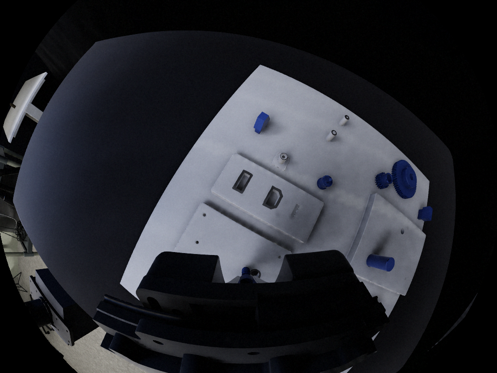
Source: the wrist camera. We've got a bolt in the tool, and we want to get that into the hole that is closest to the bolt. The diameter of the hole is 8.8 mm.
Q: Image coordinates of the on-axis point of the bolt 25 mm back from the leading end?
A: (246, 282)
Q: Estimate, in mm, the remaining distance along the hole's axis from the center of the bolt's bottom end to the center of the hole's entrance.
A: Can't tell exactly from this far: probably 0 to 4 mm. A closer look would help.
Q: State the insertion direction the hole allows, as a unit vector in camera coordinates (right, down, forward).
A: [-0.03, 0.20, 0.98]
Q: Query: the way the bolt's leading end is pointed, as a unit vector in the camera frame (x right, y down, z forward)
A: [-0.03, -0.01, 1.00]
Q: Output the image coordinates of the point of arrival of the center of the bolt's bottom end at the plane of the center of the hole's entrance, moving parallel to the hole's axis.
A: (245, 269)
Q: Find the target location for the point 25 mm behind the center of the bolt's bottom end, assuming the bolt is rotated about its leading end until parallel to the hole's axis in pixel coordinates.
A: (246, 277)
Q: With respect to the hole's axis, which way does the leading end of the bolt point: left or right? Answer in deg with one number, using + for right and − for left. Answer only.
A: 2
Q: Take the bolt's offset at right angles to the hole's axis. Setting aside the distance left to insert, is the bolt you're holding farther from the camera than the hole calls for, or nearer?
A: Nearer
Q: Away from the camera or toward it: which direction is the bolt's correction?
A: Away from the camera.
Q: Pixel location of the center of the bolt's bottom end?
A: (245, 270)
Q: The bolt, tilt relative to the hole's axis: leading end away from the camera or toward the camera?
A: toward
